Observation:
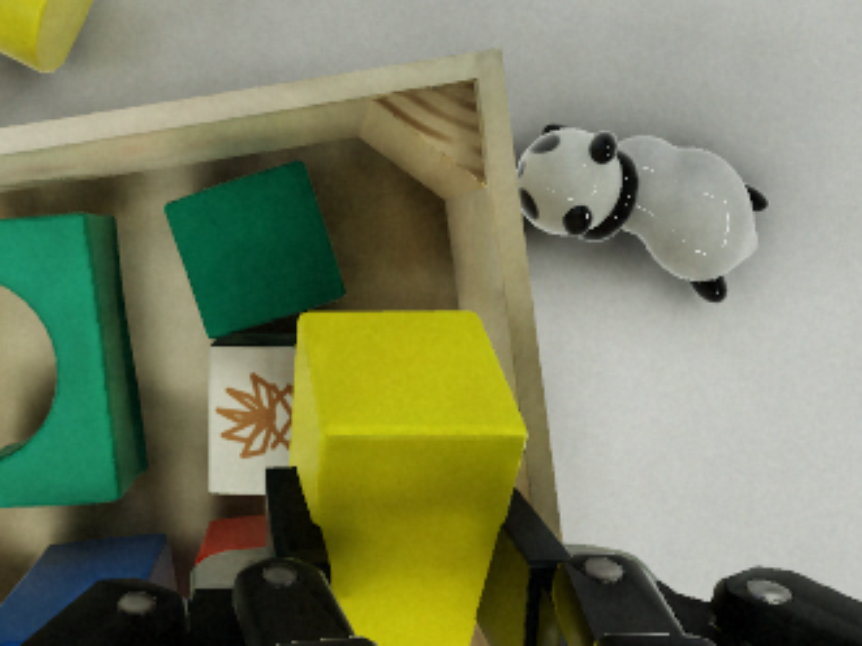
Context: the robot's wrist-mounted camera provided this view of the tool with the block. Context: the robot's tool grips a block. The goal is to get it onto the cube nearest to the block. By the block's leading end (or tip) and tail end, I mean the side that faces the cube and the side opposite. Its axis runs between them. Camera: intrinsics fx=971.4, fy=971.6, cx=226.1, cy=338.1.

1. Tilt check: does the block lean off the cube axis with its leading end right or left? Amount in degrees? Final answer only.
5° left
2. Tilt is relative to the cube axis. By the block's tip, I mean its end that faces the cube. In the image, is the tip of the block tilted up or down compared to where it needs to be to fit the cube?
up
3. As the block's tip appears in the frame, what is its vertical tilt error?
Tip tilted up
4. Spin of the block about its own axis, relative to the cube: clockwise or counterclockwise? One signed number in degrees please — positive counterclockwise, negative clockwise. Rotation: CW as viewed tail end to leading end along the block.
-1
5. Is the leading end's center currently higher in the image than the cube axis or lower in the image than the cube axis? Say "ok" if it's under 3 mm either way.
ok
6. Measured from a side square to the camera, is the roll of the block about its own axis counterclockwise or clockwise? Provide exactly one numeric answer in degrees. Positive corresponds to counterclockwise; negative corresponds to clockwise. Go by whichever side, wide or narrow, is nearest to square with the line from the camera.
-13
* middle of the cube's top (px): (283, 422)
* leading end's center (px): (371, 443)
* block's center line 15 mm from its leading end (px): (382, 507)
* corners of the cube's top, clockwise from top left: (207, 343), (364, 346), (359, 500), (205, 495)
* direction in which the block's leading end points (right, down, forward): [-0.02, -0.62, 0.78]
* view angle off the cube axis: 11°
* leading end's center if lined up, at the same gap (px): (280, 441)
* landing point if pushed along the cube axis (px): (365, 424)
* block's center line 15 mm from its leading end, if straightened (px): (376, 462)
